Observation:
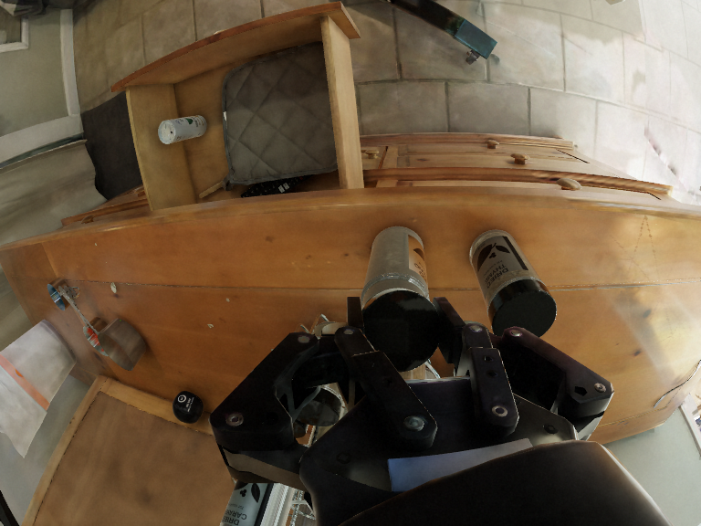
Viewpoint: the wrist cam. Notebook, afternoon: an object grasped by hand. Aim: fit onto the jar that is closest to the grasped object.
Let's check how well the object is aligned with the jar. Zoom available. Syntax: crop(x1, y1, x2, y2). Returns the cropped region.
crop(320, 220, 480, 380)
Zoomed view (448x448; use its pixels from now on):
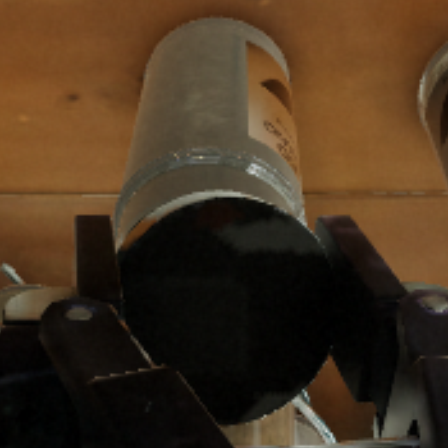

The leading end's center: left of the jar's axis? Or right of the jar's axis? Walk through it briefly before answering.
Leading end at (215, 301), jar at (206, 270)
Gap along the axis ≈ 12.4 mm
Pushed straight on, it lands at (217, 262)
Its miss has a component of 10.5 px right
Scale that way ≈ 4.75 px/mm
Offset = 10.5 / 4.75 = 2.2 mm
Answer: Right

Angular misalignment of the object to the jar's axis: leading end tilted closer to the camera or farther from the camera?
Farther

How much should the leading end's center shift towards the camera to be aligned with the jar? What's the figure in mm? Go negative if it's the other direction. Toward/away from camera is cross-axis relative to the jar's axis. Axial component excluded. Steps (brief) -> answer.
Leading end at (215, 301), jar at (206, 270)
Gap along the axis ≈ 12.4 mm
Pushed straight on, it lands at (217, 262)
Its miss has a component of 9.5 px closer to the camera
Scale that way ≈ 3.66 px/mm
Offset = 9.5 / 3.66 = 2.6 mm
Answer: -2.6

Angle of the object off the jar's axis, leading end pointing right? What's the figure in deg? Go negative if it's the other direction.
-11

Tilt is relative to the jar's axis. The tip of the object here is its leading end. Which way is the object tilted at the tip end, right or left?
Left

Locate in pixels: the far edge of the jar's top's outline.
(202, 338)

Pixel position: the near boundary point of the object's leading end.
(209, 190)

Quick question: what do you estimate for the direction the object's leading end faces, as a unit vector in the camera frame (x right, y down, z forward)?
[-0.03, 0.00, 1.00]

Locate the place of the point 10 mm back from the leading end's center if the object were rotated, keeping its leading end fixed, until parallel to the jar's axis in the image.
(213, 337)
